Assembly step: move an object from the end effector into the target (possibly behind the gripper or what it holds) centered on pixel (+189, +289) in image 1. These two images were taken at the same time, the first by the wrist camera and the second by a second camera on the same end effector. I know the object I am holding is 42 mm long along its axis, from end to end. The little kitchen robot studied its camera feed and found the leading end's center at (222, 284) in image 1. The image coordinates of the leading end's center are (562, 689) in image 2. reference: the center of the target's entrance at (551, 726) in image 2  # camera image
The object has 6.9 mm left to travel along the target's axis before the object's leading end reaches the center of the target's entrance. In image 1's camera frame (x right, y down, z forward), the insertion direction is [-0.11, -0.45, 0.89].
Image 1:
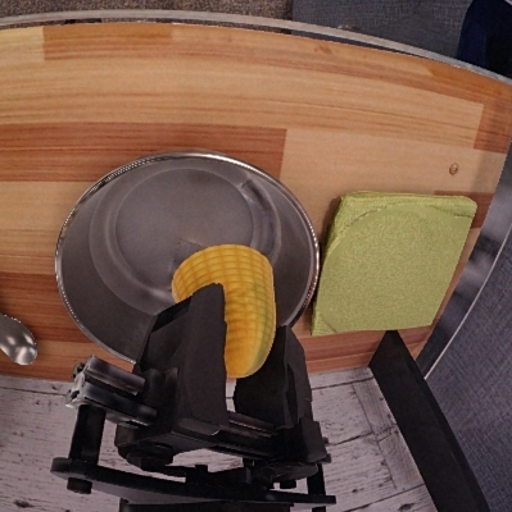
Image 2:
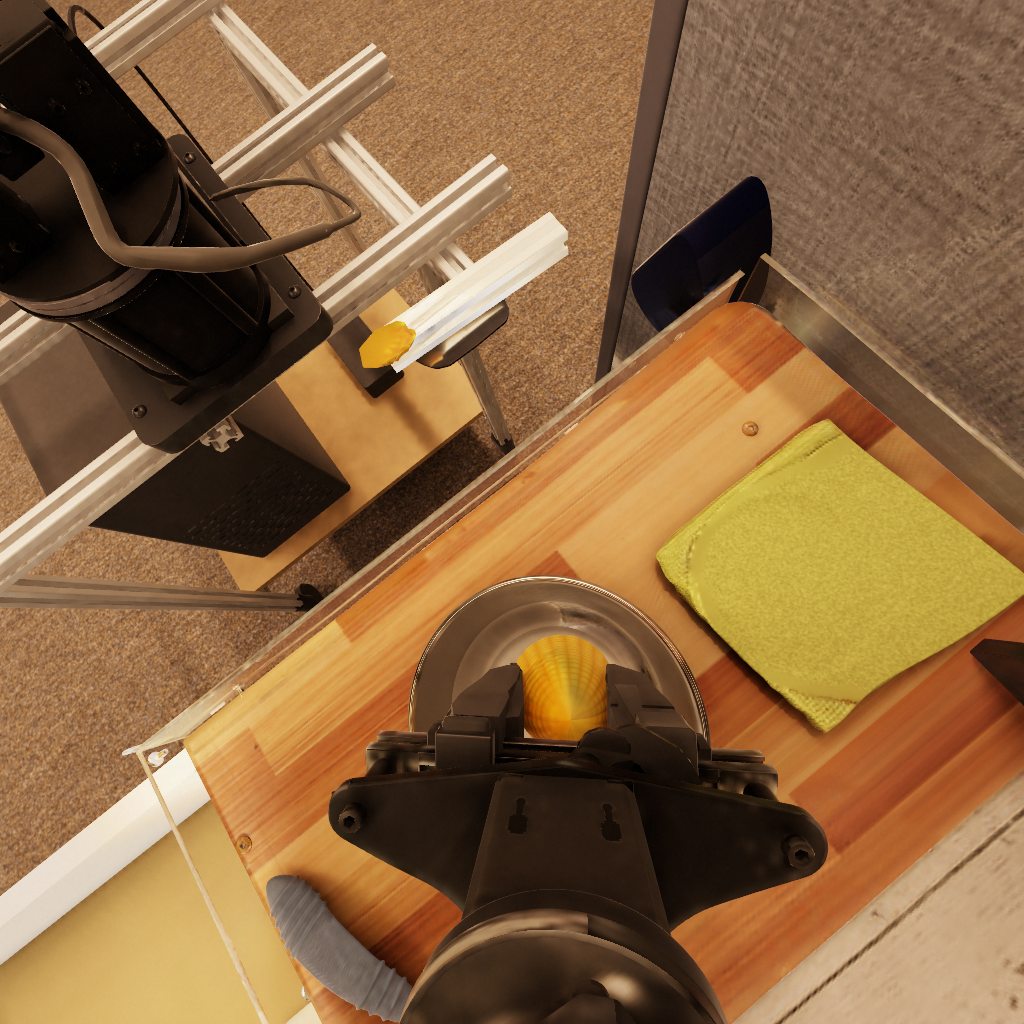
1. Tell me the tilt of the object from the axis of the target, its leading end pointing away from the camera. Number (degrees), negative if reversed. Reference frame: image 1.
-6
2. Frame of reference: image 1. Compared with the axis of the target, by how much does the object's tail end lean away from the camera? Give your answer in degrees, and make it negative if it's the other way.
6
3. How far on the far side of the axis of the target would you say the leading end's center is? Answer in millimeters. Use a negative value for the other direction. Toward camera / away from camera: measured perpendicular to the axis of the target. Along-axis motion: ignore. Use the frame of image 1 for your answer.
-6.2
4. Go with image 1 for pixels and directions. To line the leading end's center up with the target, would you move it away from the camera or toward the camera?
away
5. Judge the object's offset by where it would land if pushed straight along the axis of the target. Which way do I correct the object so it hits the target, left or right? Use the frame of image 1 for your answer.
left
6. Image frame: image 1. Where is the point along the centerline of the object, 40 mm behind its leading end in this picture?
(241, 369)
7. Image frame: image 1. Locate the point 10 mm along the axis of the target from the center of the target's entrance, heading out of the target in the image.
(190, 305)
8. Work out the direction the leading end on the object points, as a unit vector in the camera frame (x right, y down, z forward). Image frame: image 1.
[-0.13, -0.53, 0.84]
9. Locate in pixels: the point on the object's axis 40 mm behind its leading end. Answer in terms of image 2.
(569, 718)
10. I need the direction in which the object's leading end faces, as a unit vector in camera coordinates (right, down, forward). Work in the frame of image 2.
[0.06, 0.16, 0.99]
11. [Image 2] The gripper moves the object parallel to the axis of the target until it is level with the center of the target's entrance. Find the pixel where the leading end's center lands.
(563, 687)
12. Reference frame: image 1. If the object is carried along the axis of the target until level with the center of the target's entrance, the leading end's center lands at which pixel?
(220, 273)
